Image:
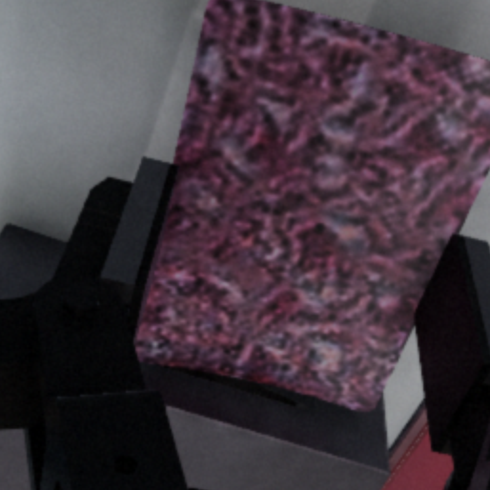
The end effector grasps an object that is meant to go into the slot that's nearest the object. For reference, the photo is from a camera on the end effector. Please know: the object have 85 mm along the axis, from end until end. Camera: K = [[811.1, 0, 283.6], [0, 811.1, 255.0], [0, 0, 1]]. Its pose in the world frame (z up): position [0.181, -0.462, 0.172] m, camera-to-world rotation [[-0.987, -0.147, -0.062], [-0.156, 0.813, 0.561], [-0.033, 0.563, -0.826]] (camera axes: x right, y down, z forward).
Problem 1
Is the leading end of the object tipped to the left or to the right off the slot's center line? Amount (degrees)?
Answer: 5 degrees right
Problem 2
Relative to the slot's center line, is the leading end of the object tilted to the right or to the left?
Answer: right
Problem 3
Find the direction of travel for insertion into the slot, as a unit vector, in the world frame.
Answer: [0.21, 0.98, 0.00]
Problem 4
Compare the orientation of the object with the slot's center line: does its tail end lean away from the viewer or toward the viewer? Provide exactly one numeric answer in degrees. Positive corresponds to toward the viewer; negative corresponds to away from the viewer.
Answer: 3
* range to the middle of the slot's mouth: 18.6 cm
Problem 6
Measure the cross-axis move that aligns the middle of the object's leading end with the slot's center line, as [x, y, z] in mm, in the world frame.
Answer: [16.7, -3.5, -3.0]
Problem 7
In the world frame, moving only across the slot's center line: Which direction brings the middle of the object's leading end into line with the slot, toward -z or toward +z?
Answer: -z
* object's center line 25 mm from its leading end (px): [282, 302]
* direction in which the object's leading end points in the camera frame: [-0.26, 0.77, 0.58]
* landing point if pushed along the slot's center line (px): [248, 394]
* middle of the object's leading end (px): [253, 384]
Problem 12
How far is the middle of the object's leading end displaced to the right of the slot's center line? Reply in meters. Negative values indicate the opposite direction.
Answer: 0.017
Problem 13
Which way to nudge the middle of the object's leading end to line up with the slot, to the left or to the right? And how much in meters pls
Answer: 0.017 m left
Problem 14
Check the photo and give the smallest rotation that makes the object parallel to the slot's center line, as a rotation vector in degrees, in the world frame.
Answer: [2, 0, -6]
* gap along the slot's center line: 0.003 m
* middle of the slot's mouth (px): [178, 364]
